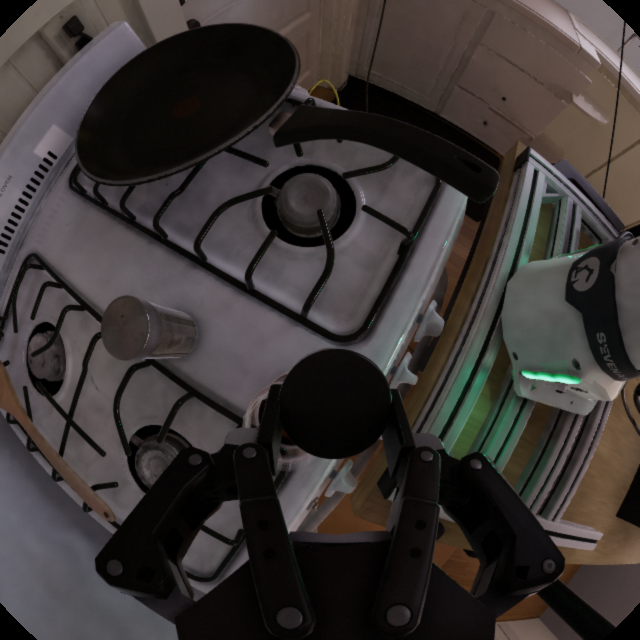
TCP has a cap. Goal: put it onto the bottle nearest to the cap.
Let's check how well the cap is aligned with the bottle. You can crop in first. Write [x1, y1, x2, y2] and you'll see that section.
[150, 260, 490, 600]
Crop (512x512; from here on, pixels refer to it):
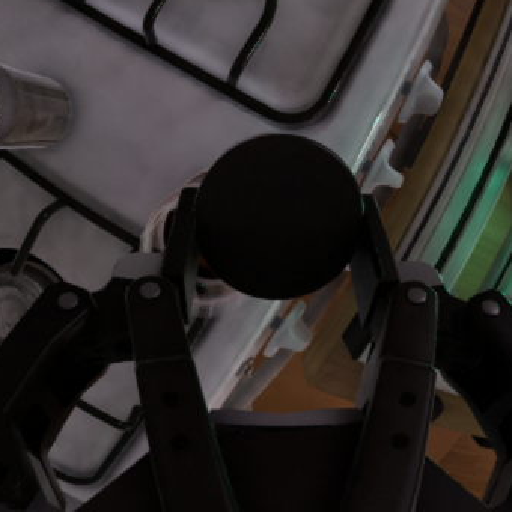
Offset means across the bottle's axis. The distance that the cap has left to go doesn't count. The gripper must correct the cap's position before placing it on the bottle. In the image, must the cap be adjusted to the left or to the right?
To the left
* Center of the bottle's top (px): (200, 261)
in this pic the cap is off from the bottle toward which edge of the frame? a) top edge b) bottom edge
a
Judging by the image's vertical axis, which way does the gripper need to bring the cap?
Down
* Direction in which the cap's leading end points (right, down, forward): [-0.04, 0.08, 1.00]
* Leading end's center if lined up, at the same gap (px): (198, 266)
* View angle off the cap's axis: 12°
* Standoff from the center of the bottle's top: 5.7 mm
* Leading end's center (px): (275, 208)
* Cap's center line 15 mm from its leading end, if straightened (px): (278, 217)
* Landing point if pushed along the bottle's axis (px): (274, 206)
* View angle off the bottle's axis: 18°
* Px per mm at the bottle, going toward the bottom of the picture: 2.8
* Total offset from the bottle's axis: 31.7 mm
